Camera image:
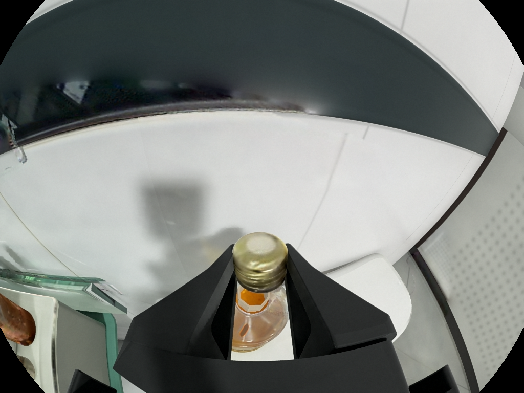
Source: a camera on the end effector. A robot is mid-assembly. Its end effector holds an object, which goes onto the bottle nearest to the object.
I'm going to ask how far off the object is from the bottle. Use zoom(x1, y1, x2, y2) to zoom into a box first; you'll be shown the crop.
zoom(210, 230, 320, 340)
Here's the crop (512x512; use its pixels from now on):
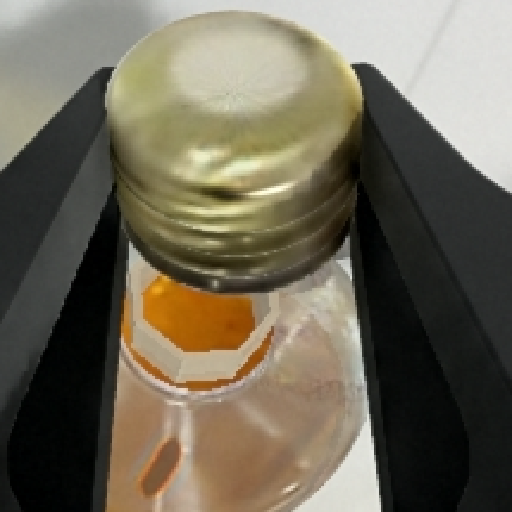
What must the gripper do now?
Tilt the object's back end 10° right and 9° to the near side, pivoting on its bottom. Shift the object 2 mm to the near side. Then guide it straight on.
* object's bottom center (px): [237, 193]
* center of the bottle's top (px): [205, 292]
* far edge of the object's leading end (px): [268, 108]
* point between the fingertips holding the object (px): [236, 103]
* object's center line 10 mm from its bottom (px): [237, 143]
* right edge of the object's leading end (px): [354, 217]
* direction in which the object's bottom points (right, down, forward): [-0.01, 0.83, 0.55]
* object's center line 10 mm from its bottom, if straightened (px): [249, 157]
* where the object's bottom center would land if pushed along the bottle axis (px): [207, 282]
